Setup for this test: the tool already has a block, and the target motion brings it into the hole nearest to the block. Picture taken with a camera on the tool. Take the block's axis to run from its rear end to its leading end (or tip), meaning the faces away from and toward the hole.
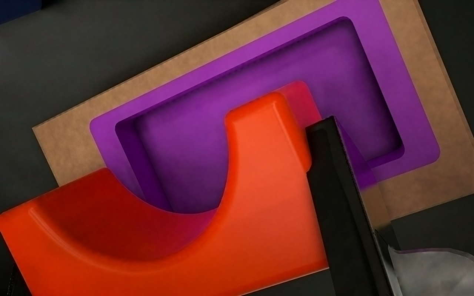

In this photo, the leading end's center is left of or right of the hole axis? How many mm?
Left, 6.1 mm
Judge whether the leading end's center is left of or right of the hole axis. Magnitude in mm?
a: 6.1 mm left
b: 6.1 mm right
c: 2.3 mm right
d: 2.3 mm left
a
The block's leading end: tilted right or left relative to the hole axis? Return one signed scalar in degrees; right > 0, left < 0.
0
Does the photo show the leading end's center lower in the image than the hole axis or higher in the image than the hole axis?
Lower
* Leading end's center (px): [208, 191]
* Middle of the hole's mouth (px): [248, 138]
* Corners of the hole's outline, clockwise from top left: [112, 124], [348, 12], [408, 155], [166, 243]
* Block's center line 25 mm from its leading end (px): [164, 230]
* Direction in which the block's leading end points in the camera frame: [0.26, -0.20, 0.95]
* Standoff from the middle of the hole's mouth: 13.6 mm
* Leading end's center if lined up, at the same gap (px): [234, 149]
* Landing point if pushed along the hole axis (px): [225, 177]
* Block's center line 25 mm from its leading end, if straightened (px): [163, 228]
